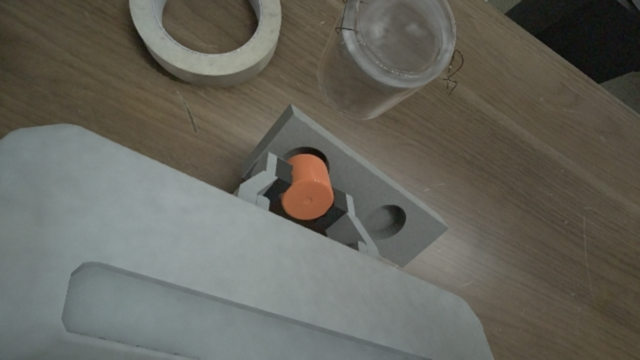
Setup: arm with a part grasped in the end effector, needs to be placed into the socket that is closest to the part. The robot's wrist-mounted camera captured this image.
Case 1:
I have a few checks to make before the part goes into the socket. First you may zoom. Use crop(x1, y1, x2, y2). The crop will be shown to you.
crop(250, 110, 370, 230)
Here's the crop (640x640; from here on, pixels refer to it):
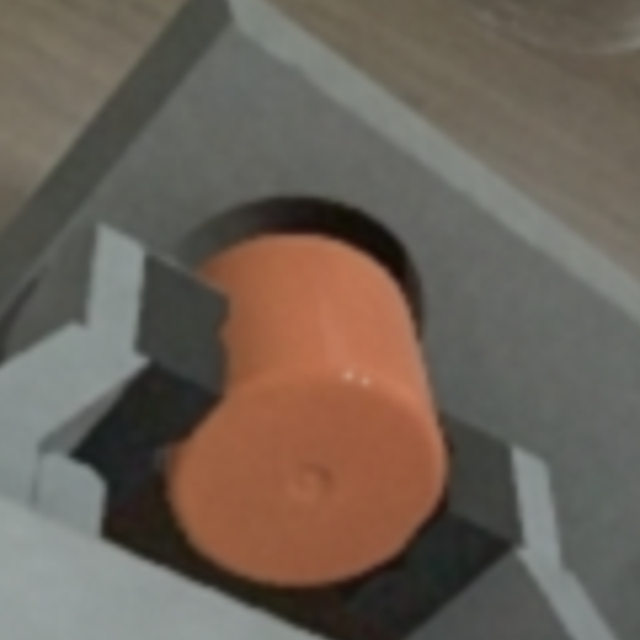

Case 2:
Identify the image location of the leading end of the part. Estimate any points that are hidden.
(287, 342)

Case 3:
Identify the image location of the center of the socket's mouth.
(284, 324)

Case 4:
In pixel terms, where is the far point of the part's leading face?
(314, 439)

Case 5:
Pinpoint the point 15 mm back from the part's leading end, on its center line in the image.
(300, 427)

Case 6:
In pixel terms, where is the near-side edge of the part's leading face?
(257, 237)

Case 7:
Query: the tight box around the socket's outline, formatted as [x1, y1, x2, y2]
[140, 195, 423, 443]

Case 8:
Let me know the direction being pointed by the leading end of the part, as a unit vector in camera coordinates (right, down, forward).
[-0.13, -0.57, 0.81]

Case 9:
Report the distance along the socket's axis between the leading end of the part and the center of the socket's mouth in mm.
4.1 mm

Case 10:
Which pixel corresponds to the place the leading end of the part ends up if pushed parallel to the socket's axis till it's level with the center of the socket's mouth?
(282, 323)

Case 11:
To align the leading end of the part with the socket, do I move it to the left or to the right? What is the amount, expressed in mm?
0.2 mm right

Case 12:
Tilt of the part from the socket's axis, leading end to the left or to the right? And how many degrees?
3.9 degrees right

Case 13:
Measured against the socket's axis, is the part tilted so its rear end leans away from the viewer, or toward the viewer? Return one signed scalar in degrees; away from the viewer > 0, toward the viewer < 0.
1.5
